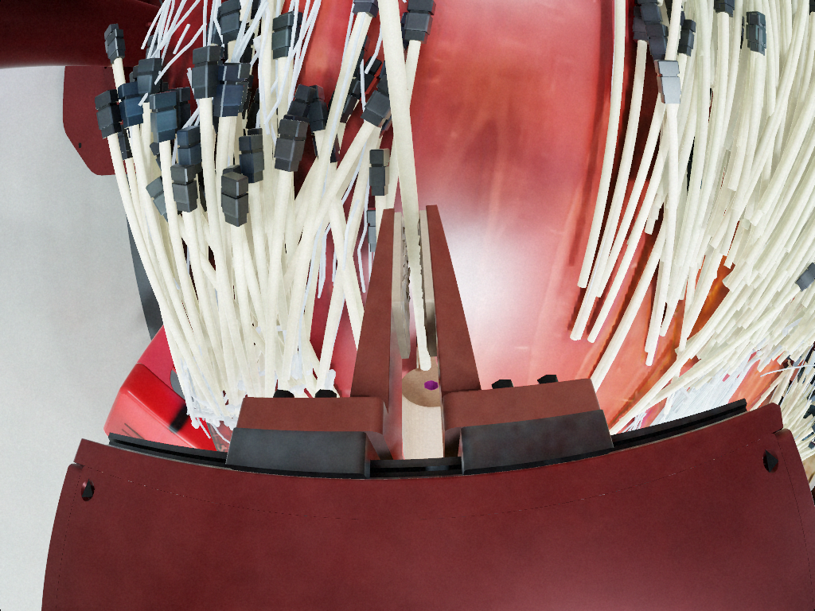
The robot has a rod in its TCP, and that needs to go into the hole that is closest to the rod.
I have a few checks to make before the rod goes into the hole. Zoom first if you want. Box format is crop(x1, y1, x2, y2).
crop(370, 320, 470, 420)
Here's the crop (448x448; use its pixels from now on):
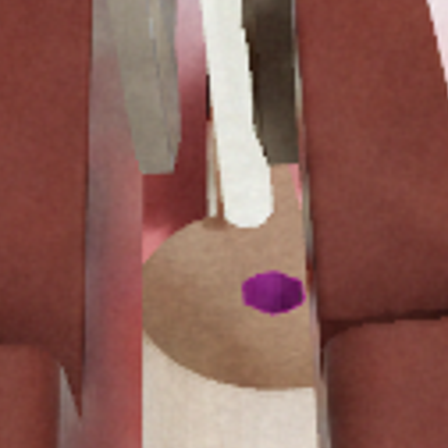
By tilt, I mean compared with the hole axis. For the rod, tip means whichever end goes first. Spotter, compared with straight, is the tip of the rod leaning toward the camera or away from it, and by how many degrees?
Away from the camera, 15°
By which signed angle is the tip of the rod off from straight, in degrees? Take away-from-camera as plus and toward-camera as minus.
+15°
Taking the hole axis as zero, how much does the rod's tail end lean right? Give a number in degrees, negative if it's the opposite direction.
-3
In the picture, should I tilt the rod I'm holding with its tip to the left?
Yes
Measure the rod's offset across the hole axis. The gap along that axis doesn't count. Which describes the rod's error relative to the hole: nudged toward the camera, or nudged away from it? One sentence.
It's nudged away from the camera.
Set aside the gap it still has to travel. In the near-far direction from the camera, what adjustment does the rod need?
Move it nearer the camera.
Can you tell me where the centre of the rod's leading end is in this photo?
(248, 208)
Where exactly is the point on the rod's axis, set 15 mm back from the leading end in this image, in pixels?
(239, 113)
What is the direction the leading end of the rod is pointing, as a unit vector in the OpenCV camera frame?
[0.09, 0.73, 0.68]
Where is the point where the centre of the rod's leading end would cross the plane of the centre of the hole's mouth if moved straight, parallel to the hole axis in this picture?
(247, 271)
